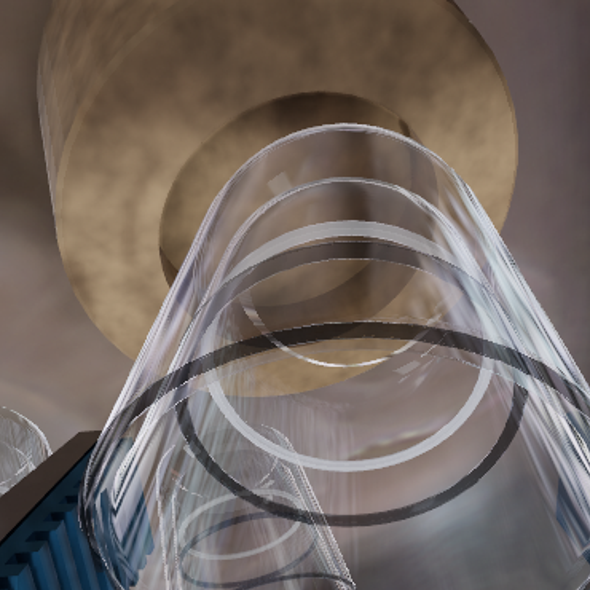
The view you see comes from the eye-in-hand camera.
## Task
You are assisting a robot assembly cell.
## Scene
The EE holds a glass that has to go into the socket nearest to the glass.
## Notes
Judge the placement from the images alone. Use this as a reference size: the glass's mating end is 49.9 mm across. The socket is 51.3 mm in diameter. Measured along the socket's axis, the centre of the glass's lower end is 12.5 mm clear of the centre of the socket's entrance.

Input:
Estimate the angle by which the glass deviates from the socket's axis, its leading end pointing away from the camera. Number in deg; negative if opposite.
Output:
17
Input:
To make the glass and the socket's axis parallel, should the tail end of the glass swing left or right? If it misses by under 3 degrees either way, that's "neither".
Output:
Right
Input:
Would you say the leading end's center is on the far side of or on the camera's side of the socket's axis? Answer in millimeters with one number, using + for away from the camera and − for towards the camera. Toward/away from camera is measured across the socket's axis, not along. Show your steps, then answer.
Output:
Leading end at (345, 274), socket at (304, 242)
Gap along the axis ≈ 12.5 mm
Pushed straight in, it lands at (324, 227)
Its miss has a component of 4.8 px towards the camera
Scale that way ≈ 4.62 px/mm
Offset = 4.8 / 4.62 = 1.0 mm
Answer: -1.0
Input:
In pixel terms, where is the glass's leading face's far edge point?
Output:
(382, 380)
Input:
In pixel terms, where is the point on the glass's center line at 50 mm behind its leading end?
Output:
(354, 488)
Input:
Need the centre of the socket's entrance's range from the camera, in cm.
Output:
12.7 cm
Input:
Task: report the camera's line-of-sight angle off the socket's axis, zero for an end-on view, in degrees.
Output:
40 degrees
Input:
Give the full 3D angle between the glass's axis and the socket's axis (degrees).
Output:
20 degrees
